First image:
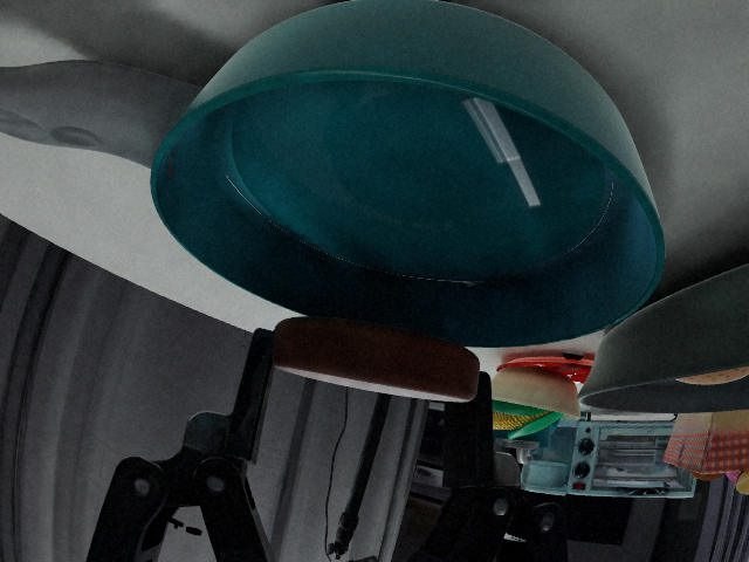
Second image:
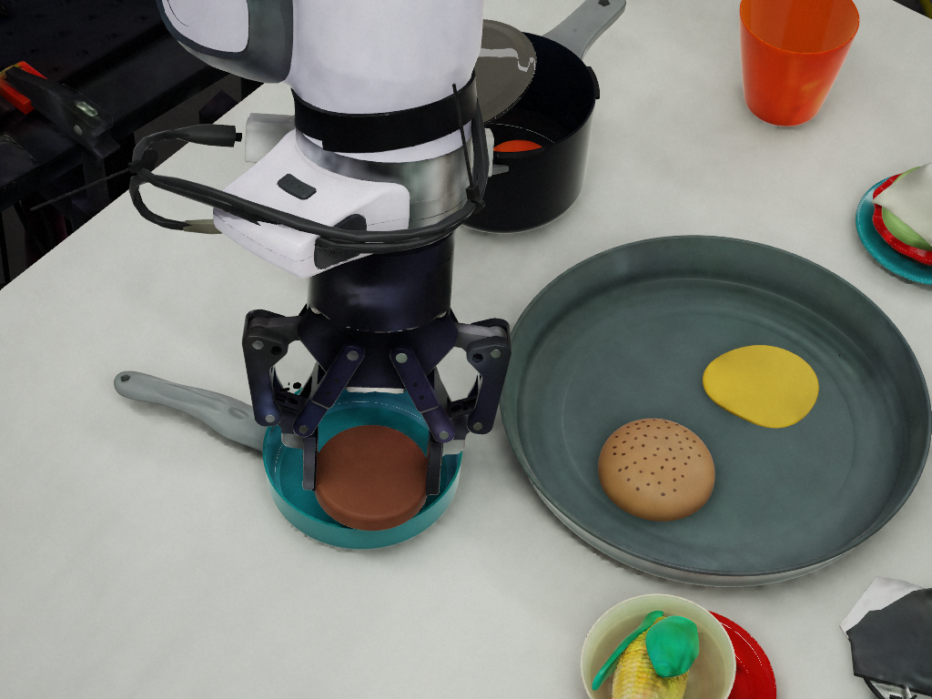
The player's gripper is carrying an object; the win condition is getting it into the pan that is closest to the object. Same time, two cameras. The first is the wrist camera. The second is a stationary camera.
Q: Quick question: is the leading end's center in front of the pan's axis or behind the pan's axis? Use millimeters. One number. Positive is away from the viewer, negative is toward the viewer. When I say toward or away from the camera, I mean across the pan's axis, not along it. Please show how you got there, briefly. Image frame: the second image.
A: The second image: leading end at (371, 484), pan at (362, 447)
The first image: leading end at (379, 345), pan at (393, 287)
Let g be the gap along the axis, d the offset away from the second image's camera, and s the offset to the right in the second image
s ≈ 4.7 mm
In the second image it looks -20.8 mm out along the axis: 0.6 g + 0.8 d = -20.8
In the first image it looks 18.5 mm out along the axis: 0.94 g - 0.33 d + 0.06 s = 18.5
Solving: g = 8.1 mm, d = -32.1 mm
So: -32.1
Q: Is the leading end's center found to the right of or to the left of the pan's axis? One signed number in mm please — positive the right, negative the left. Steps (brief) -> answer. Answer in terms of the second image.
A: Leading end at (371, 484), pan at (362, 447)
Gap along the axis ≈ 8.1 mm
Pushed straight in, it lands at (372, 492)
Its miss has a component of 8.4 px to the right
Scale that way ≈ 1.78 px/mm
Offset = 8.4 / 1.78 = 4.7 mm
So: +4.7
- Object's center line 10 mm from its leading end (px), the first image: (373, 376)
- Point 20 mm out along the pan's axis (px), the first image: (376, 374)
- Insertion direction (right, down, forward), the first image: [0.20, -0.92, 0.34]
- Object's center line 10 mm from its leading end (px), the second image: (372, 473)
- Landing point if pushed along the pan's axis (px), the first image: (384, 320)
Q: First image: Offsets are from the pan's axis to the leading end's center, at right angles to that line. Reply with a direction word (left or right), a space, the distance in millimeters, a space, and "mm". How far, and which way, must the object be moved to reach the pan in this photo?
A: right 0.8 mm
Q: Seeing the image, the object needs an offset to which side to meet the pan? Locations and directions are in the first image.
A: The right
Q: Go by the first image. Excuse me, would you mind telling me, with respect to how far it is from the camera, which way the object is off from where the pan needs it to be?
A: Too far from the camera
